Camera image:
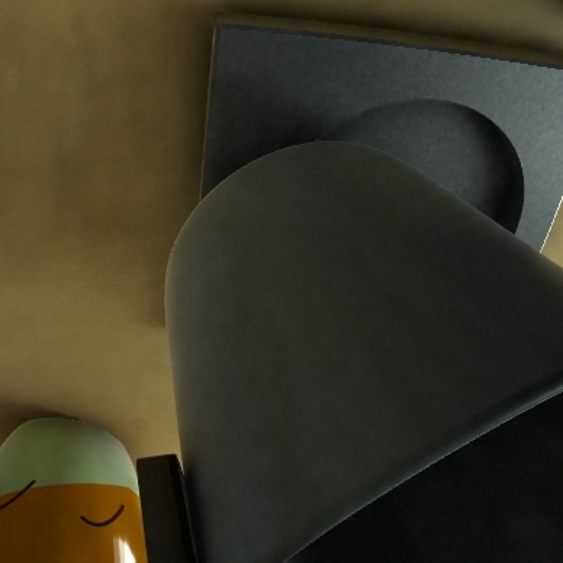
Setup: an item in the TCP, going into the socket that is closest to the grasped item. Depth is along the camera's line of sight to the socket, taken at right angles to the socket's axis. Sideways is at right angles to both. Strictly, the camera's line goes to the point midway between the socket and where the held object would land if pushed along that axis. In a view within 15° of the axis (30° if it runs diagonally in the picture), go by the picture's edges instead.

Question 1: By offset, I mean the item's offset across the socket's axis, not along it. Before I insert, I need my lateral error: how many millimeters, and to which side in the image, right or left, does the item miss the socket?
29.5 mm, left
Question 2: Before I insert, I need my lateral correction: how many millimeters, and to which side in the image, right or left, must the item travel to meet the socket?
29.5 mm, right
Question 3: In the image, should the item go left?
No
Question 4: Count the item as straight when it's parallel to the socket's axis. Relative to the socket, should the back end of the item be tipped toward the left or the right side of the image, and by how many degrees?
Toward the left side, 10 degrees
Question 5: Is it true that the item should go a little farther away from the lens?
Yes
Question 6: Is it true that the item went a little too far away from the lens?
No
